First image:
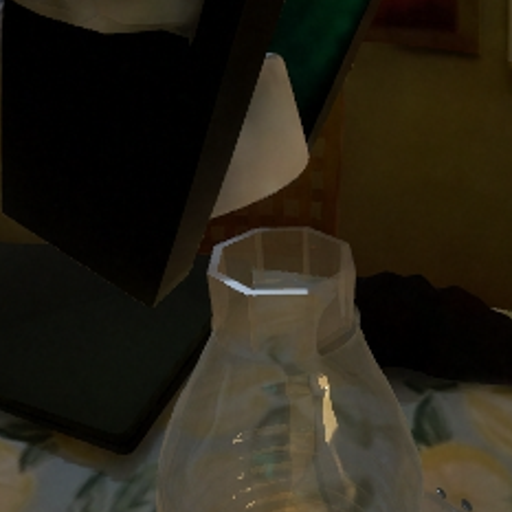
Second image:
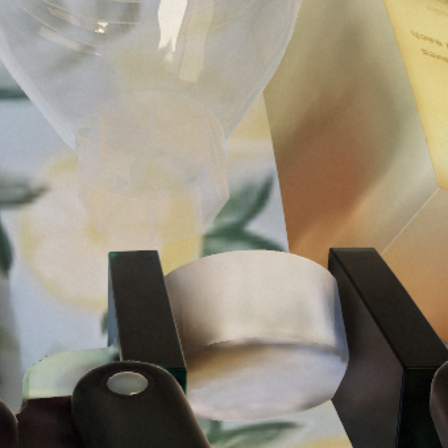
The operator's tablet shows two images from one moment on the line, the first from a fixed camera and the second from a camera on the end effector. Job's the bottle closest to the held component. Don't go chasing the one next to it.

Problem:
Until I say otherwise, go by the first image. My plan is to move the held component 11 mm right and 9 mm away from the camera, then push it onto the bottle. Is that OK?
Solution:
Not yet. Swing the held component's rear end 10 deg right and 3 deg towards the camera, pivoting on its leading end. Then make that move, and push it straight on.
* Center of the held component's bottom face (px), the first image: [196, 188]
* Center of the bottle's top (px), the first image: [281, 256]
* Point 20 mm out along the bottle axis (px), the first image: [273, 127]
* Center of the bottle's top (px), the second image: [152, 197]
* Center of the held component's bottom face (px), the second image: [241, 296]
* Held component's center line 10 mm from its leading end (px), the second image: [249, 358]
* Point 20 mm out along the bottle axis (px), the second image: [158, 299]
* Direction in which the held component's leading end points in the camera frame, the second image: [-0.01, -0.81, 0.58]
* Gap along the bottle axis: 15 mm
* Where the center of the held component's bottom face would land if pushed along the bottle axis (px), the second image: [232, 220]
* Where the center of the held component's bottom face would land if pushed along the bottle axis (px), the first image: [211, 291]
